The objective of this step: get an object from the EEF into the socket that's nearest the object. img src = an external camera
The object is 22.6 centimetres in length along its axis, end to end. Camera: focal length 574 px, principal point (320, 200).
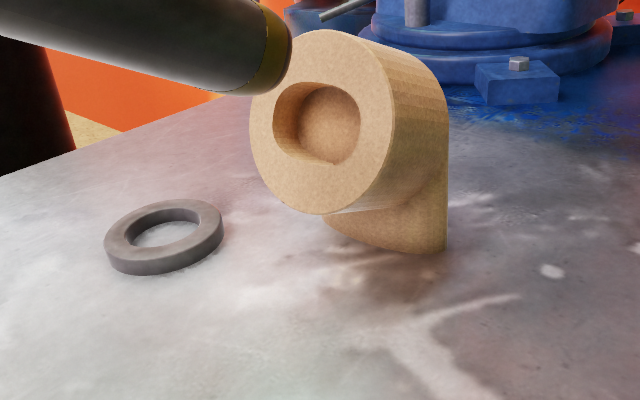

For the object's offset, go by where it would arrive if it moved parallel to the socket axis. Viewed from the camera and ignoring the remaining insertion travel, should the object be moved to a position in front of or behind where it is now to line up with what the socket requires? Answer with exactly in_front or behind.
behind
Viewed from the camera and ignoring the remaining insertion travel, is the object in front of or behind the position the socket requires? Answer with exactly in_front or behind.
in_front
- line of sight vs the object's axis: 45°
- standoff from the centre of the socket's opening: 31.0 mm
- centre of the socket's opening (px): (313, 123)
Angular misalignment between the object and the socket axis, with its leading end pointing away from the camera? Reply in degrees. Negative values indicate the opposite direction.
1
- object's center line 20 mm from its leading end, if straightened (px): (182, 39)
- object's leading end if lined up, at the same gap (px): (234, 115)
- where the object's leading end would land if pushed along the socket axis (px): (328, 71)
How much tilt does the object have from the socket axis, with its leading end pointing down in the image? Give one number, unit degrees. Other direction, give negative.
5
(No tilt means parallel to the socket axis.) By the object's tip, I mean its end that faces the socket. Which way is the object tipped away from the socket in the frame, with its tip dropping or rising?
dropping
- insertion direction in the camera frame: [0.61, -0.05, 0.79]
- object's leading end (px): (250, 54)
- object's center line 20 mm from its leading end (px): (184, 31)
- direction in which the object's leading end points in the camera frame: [0.58, 0.04, 0.81]
